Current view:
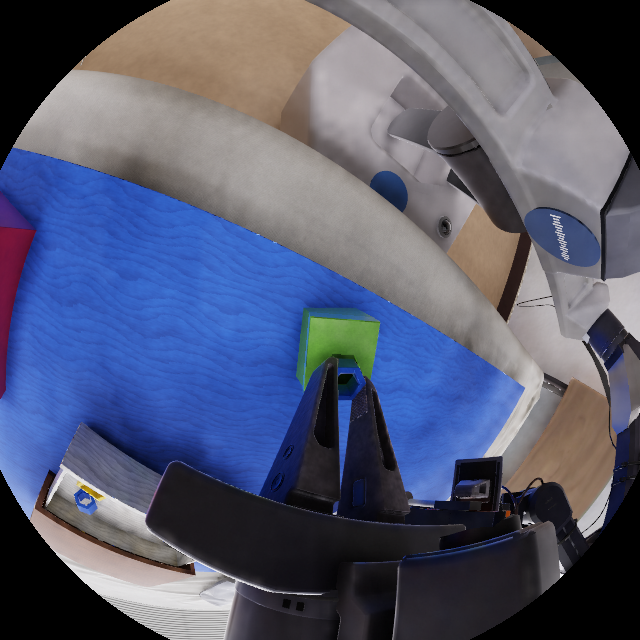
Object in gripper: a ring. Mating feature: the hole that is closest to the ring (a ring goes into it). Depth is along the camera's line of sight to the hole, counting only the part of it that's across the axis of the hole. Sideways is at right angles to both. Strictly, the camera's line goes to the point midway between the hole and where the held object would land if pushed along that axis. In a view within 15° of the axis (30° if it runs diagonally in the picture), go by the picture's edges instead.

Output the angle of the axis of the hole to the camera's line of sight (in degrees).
27
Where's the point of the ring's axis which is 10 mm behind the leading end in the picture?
(345, 382)
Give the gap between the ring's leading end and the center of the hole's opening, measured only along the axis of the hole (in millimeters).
2.1
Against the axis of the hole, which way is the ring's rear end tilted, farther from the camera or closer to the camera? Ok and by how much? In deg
3° farther
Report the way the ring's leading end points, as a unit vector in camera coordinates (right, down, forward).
[-0.15, -0.24, 0.96]
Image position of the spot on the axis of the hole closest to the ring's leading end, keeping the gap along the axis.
(342, 374)
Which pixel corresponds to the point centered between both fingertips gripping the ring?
(346, 374)
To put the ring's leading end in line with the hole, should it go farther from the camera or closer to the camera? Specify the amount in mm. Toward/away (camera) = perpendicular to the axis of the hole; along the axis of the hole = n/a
0.1 mm closer
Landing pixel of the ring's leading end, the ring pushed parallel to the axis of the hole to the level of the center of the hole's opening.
(340, 373)
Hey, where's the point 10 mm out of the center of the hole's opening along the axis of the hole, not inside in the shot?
(344, 380)
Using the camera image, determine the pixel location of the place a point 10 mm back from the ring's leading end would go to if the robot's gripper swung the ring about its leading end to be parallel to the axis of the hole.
(344, 382)
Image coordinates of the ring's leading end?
(340, 374)
